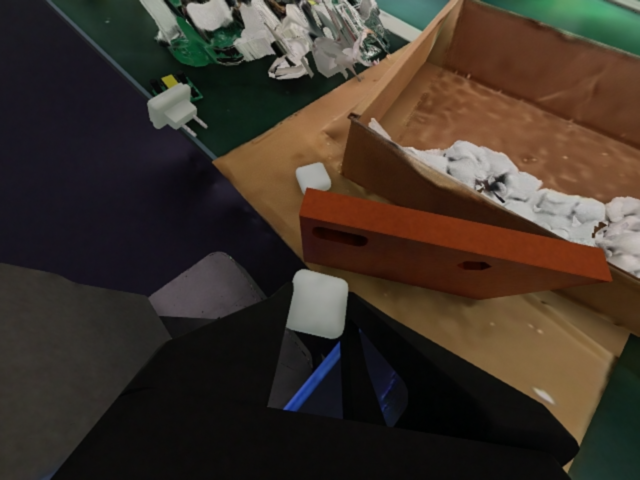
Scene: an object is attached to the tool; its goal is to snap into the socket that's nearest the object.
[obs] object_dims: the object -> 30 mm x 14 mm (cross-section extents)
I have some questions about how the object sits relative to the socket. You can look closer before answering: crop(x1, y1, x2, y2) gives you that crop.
crop(250, 190, 400, 340)
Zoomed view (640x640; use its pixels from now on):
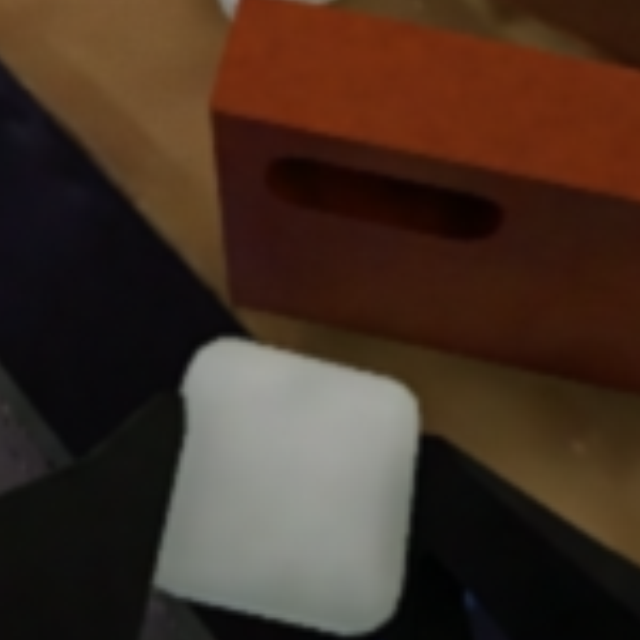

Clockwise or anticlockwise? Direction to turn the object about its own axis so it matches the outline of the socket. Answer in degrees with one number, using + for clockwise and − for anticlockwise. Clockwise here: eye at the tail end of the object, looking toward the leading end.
-9

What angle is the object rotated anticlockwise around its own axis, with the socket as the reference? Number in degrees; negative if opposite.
-9

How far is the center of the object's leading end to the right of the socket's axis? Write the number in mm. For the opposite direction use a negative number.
-5

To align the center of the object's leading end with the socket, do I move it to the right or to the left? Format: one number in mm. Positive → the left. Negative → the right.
-5

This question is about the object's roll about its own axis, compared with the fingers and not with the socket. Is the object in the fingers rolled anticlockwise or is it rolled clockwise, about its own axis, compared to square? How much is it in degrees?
anticlockwise, 1°

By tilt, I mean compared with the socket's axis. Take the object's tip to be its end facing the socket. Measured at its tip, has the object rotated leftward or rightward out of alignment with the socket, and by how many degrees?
Leftward, 2°

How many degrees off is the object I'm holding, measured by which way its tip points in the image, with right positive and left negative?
-2°

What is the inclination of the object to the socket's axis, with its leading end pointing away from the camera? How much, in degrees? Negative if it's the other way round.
11

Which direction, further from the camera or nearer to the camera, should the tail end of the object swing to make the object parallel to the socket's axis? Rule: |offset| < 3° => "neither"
further

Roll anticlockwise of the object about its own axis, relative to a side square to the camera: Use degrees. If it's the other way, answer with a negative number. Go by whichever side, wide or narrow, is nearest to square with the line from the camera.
-9

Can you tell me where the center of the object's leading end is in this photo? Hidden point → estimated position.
(307, 366)

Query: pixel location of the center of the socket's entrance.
(382, 201)

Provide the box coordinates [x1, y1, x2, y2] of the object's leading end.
[206, 330, 409, 400]

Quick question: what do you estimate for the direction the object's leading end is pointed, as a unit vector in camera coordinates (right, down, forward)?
[0.17, -0.83, 0.54]

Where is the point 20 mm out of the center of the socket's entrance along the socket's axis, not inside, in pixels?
(354, 342)

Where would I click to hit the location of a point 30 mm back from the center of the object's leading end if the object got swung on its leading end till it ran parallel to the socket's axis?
(254, 614)

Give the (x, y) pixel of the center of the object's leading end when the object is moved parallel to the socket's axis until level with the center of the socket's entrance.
(342, 203)

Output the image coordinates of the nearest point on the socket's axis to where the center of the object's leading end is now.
(349, 369)
